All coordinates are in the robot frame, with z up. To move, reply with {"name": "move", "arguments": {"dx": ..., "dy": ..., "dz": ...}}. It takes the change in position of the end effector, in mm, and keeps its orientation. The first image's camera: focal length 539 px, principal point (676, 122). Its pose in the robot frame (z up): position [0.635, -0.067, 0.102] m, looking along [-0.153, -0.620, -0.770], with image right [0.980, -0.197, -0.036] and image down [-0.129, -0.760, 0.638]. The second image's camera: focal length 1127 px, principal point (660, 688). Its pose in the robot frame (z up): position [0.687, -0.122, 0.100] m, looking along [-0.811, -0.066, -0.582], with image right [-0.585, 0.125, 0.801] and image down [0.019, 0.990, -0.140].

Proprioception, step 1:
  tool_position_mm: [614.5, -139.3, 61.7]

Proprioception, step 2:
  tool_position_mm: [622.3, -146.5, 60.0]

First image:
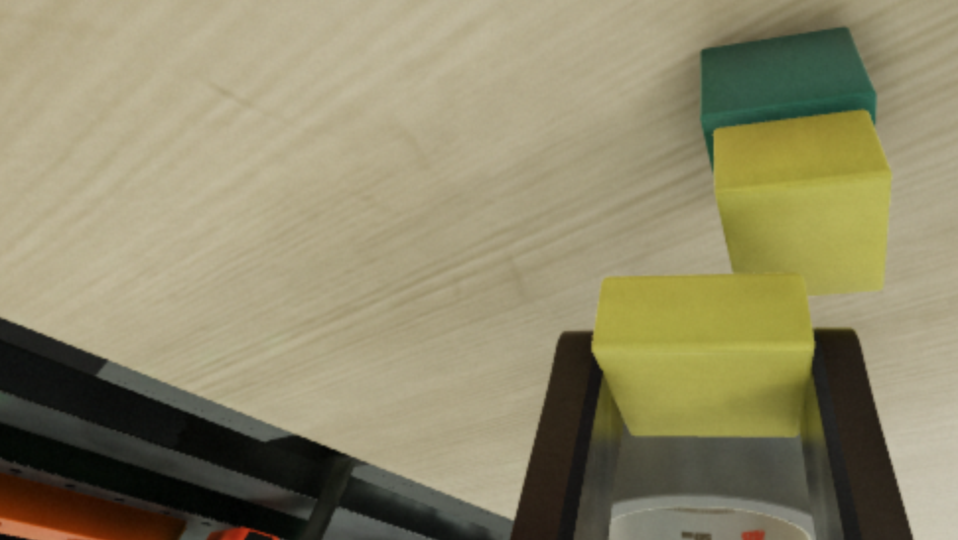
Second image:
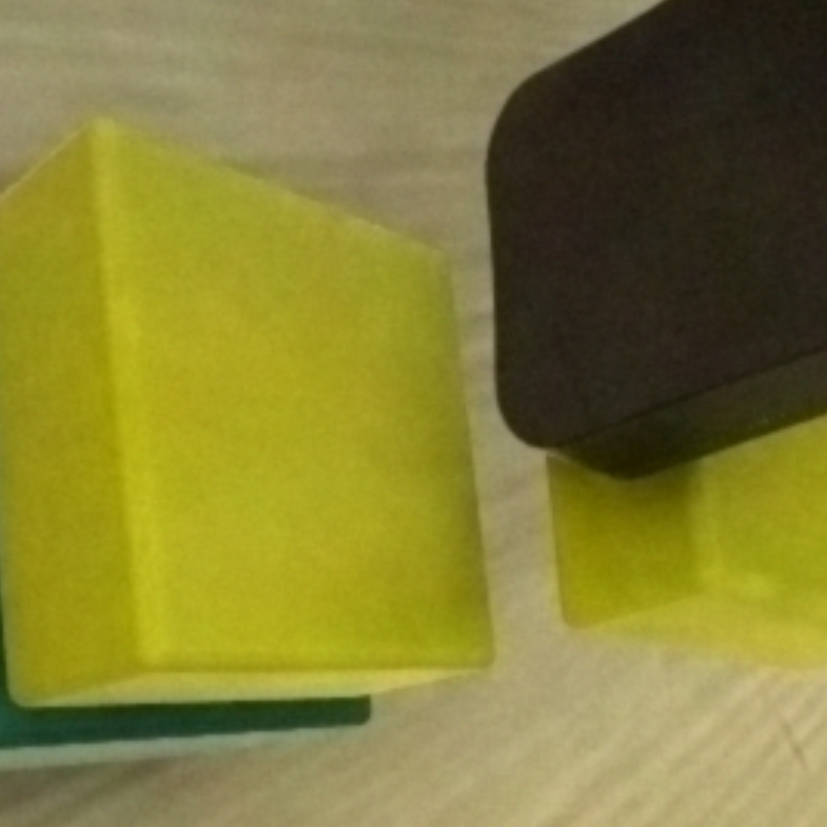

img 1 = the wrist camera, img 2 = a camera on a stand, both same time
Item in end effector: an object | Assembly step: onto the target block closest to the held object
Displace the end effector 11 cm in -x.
{"name": "move", "arguments": {"dx": -110.0, "dy": 0.0, "dz": 0.0}}
